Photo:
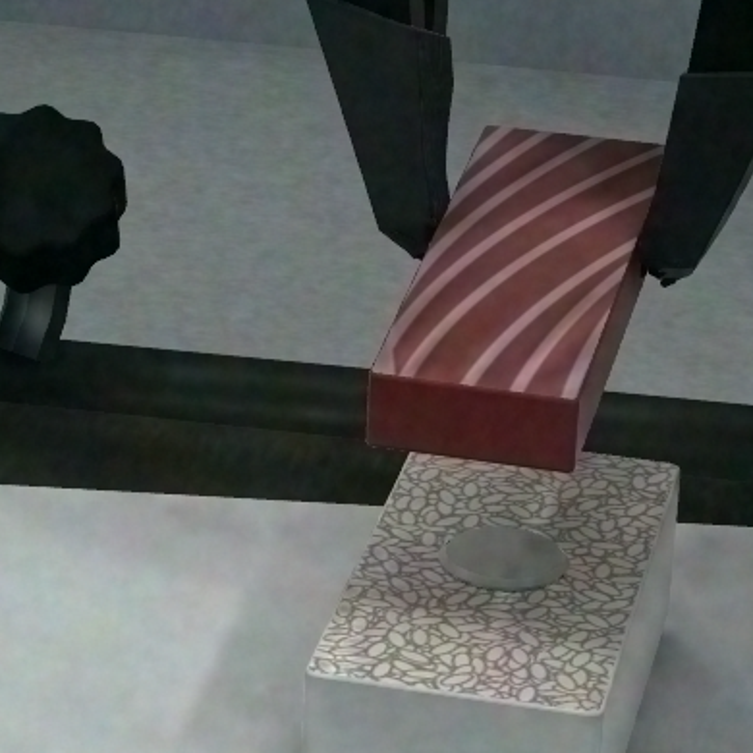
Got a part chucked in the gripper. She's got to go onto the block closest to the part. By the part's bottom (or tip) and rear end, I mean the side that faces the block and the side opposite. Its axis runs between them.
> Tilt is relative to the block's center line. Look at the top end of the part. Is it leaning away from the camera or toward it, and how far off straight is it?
Toward the camera, 2 degrees
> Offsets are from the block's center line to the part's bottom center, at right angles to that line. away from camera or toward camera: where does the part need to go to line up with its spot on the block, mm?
toward camera, 9.6 mm
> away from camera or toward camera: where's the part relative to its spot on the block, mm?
away from camera, 9.6 mm
